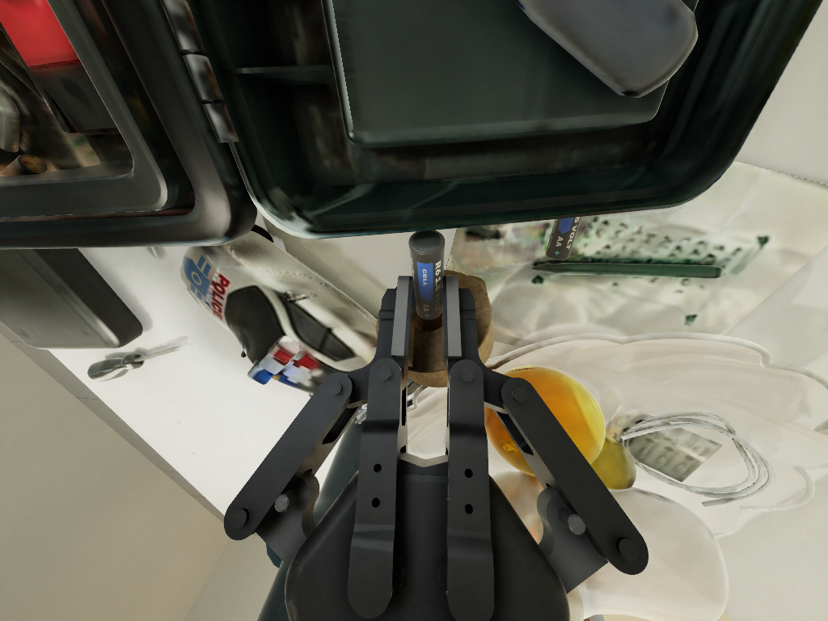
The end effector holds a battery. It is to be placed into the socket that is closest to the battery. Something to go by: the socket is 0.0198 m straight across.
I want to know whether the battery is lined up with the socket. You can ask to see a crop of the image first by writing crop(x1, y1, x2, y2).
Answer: crop(370, 230, 480, 340)
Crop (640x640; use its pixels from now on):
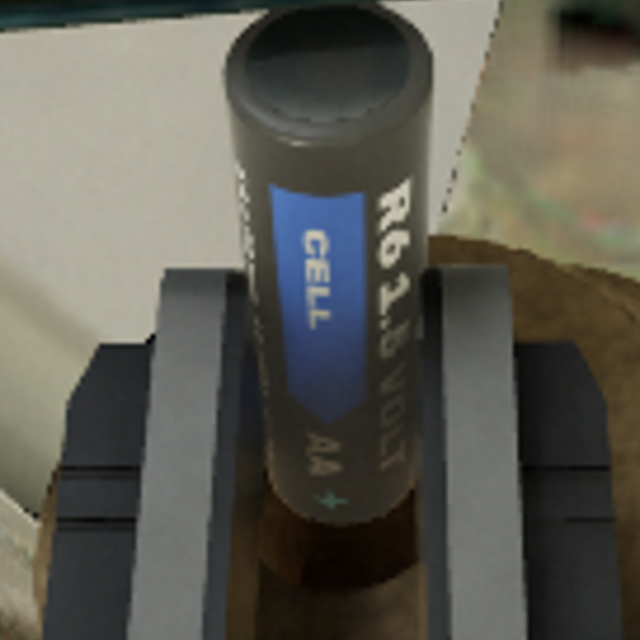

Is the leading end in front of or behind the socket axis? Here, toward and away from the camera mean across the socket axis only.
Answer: Behind

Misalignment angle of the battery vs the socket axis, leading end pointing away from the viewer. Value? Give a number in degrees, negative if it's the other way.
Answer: 5

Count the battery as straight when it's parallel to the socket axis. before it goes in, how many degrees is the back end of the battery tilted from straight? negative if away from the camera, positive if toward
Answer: +5°

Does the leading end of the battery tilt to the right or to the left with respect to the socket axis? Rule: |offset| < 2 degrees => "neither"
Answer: Left
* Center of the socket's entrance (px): [348, 497]
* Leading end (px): [342, 467]
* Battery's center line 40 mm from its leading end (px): [331, 162]
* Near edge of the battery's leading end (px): [370, 528]
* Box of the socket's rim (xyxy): [247, 408, 454, 592]
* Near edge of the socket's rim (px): [388, 580]
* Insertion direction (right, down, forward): [0.30, 0.52, 0.80]
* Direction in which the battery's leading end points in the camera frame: [0.07, 0.54, 0.84]
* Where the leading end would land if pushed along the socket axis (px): [346, 475]
